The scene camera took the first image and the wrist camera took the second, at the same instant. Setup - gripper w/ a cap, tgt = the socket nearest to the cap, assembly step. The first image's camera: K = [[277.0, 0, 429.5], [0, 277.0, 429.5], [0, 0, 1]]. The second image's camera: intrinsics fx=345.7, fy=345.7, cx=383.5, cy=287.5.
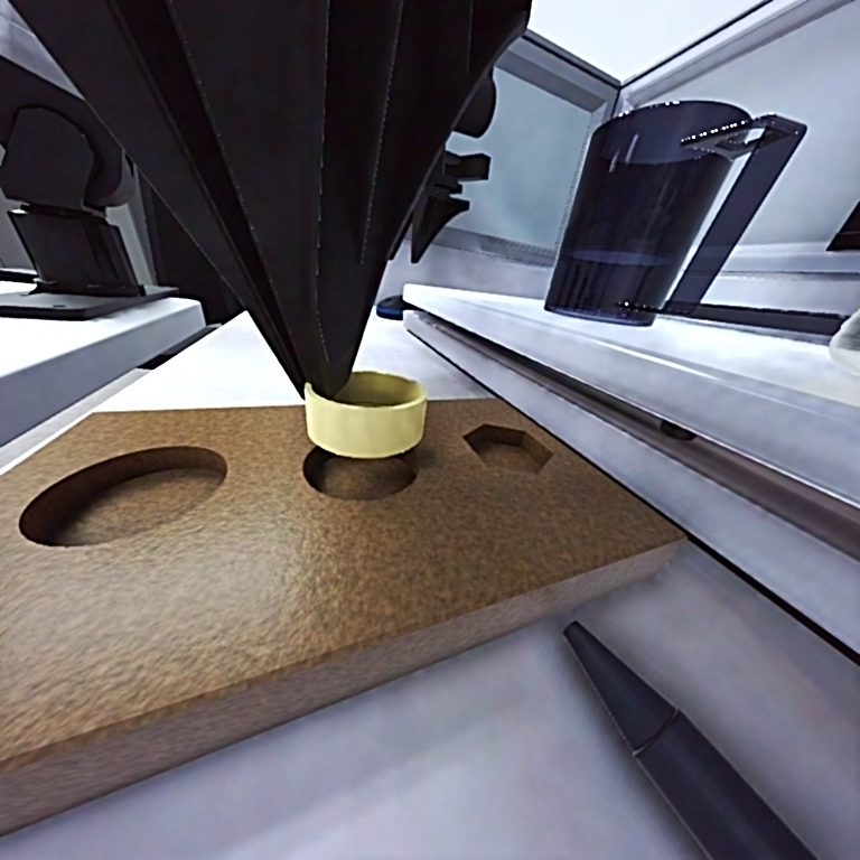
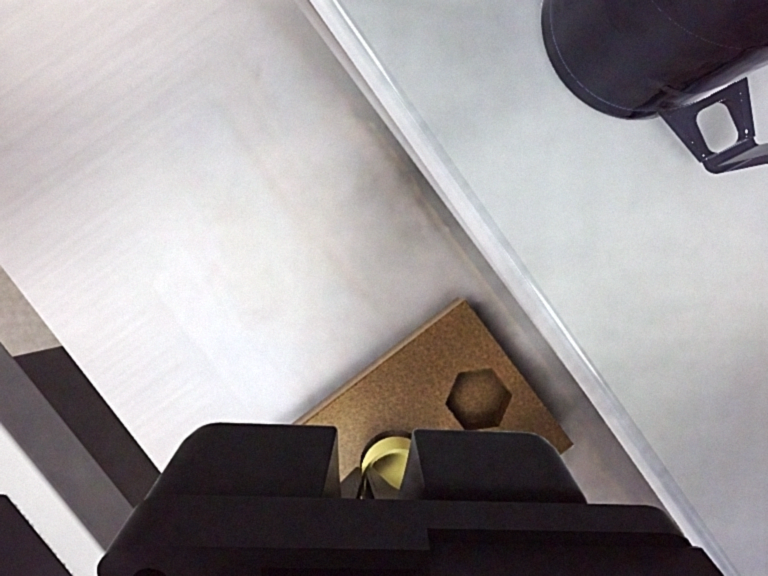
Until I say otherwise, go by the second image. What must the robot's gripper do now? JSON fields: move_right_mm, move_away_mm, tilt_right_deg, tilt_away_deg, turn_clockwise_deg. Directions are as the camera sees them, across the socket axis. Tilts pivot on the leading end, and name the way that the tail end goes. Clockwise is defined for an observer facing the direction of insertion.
{"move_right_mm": -0.2, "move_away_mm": 2.2, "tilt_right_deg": 0, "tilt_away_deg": 2, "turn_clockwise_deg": 0}
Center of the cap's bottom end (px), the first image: x=367, y=430
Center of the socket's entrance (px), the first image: x=364, y=460
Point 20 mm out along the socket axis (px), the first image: x=364, y=397
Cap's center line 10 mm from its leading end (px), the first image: x=368, y=397
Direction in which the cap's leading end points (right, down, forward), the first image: [-0.12, 0.89, 0.44]
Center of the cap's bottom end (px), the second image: x=396, y=470
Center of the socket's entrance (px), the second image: x=394, y=464
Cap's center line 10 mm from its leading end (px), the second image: x=397, y=482
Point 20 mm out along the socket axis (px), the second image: x=397, y=489
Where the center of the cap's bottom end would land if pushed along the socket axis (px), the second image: x=394, y=459
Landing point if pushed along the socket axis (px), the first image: x=367, y=457
